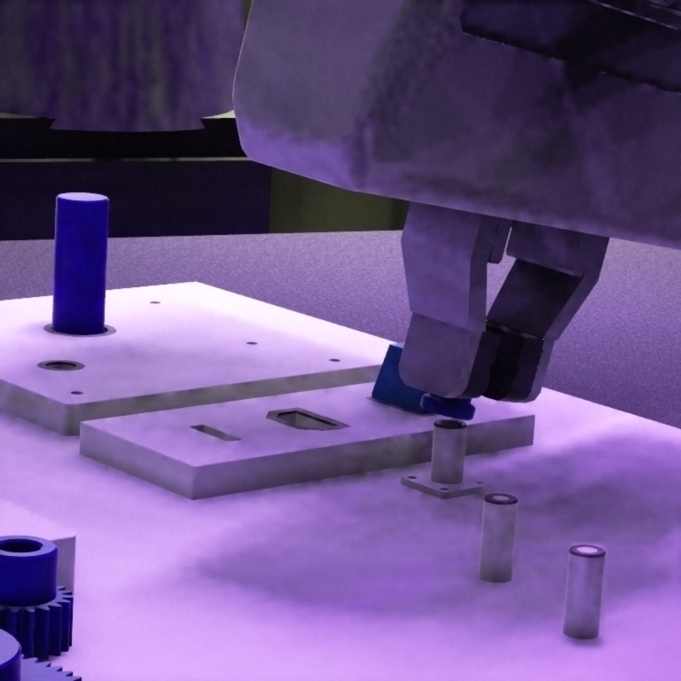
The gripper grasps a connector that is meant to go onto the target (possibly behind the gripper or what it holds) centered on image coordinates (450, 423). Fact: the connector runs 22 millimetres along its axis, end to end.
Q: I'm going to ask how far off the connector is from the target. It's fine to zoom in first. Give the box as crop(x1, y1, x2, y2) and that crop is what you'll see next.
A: crop(410, 360, 510, 460)
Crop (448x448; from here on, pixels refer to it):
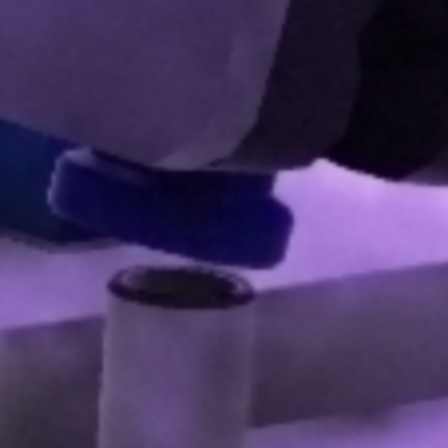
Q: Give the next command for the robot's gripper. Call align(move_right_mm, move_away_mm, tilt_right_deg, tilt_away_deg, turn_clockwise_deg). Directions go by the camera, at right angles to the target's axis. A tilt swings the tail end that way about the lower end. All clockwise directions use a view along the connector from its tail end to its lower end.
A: align(1.2, 1.7, -10, -7, 0)
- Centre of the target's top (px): (181,281)
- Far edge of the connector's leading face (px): (162,222)
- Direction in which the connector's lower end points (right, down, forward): [-0.24, 0.96, 0.10]
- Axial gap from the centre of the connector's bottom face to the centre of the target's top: 2.9 mm
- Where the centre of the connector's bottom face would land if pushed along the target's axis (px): (160,287)
